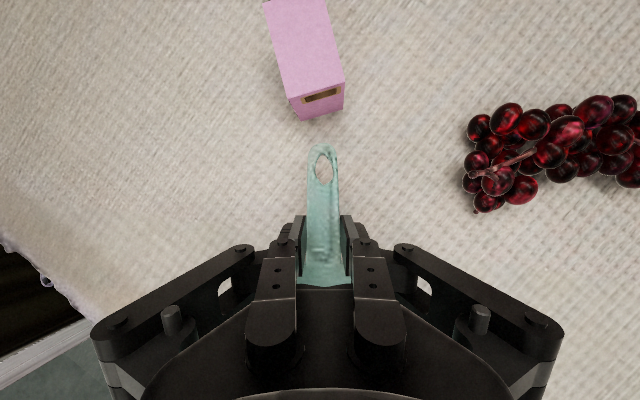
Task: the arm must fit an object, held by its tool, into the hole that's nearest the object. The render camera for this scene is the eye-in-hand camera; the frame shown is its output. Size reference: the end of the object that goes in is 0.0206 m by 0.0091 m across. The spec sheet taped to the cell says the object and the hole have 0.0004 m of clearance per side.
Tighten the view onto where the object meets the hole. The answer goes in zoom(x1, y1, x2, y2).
zoom(200, 70, 400, 270)
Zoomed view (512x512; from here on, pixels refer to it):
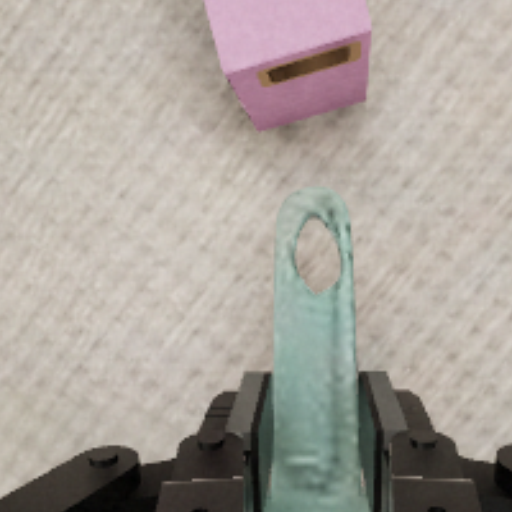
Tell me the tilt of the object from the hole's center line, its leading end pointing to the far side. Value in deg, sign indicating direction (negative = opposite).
+1
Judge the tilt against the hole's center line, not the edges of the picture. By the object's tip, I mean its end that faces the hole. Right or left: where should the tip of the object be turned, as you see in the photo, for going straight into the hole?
left
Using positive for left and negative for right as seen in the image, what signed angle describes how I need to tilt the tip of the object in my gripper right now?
14°
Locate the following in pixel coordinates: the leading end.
(314,188)
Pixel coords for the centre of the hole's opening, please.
(309,65)
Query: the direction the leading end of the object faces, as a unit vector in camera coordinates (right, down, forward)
[-0.01, -1.00, -0.04]
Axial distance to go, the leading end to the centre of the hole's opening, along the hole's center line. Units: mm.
30.6 mm
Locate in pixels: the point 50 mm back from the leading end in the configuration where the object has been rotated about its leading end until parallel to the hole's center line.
(364,379)
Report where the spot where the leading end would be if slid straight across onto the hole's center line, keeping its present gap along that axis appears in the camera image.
(340,183)
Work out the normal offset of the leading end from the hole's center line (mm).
7.3 mm
